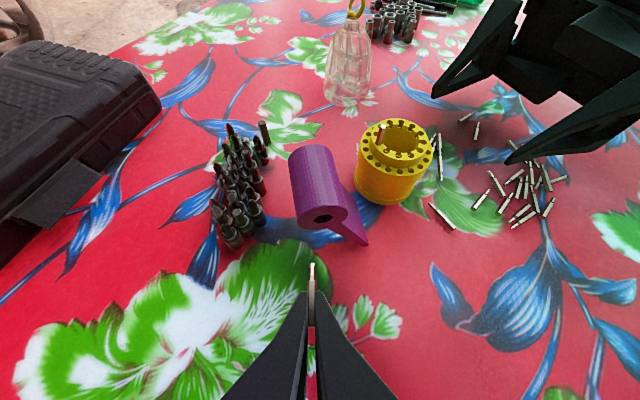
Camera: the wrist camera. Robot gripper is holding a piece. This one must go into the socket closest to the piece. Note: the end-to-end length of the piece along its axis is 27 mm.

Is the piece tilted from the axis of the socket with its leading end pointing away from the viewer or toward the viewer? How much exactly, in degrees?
Away, 4°
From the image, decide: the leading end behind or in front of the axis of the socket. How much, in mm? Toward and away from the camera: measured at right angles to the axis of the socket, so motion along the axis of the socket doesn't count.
Behind, 1.8 mm
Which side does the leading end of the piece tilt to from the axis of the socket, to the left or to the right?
Right
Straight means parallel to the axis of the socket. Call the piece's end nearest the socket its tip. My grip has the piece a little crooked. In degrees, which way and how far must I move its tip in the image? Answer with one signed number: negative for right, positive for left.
10°
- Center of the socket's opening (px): (323, 218)
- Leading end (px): (312, 263)
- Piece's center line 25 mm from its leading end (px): (311, 321)
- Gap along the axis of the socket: 20.6 mm
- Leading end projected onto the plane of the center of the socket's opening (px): (305, 223)
